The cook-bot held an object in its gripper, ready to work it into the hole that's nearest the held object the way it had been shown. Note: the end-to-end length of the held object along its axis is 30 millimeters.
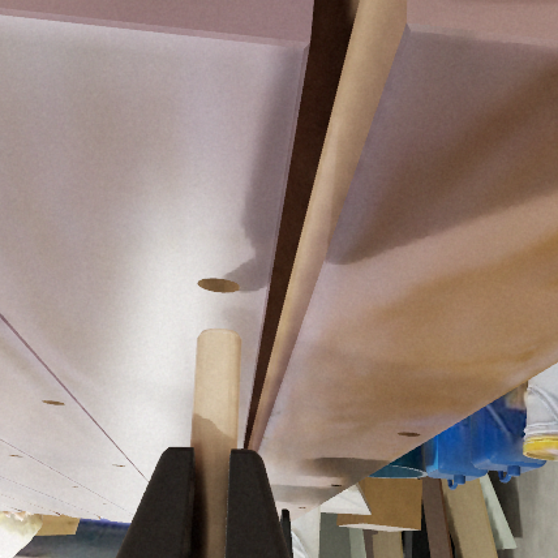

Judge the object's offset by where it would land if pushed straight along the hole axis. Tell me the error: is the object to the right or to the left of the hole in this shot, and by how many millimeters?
To the right, 1 millimeter
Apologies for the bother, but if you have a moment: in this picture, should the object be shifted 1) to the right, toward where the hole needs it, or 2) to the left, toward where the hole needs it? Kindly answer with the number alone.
2
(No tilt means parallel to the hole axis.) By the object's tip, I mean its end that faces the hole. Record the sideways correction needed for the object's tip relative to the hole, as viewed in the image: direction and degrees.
Right, 4°
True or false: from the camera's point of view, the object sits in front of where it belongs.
False
